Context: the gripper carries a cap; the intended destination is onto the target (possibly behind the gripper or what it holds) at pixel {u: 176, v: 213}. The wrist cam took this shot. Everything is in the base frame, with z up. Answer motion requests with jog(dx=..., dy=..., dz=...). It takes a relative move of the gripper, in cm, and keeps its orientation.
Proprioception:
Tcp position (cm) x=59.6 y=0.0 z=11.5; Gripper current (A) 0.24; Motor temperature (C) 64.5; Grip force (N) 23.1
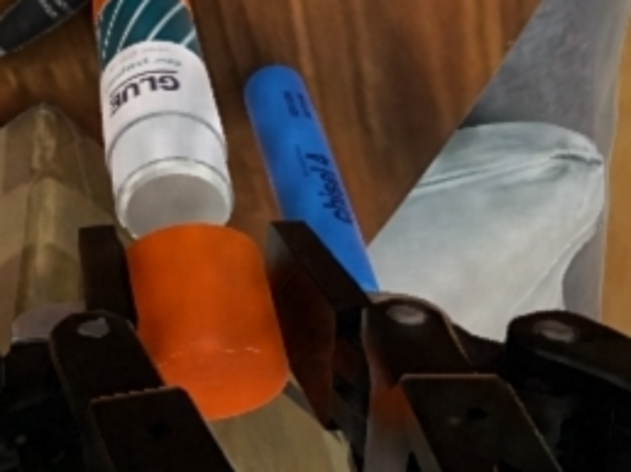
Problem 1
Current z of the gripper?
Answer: 11.5
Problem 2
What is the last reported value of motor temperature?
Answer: 64.5 C
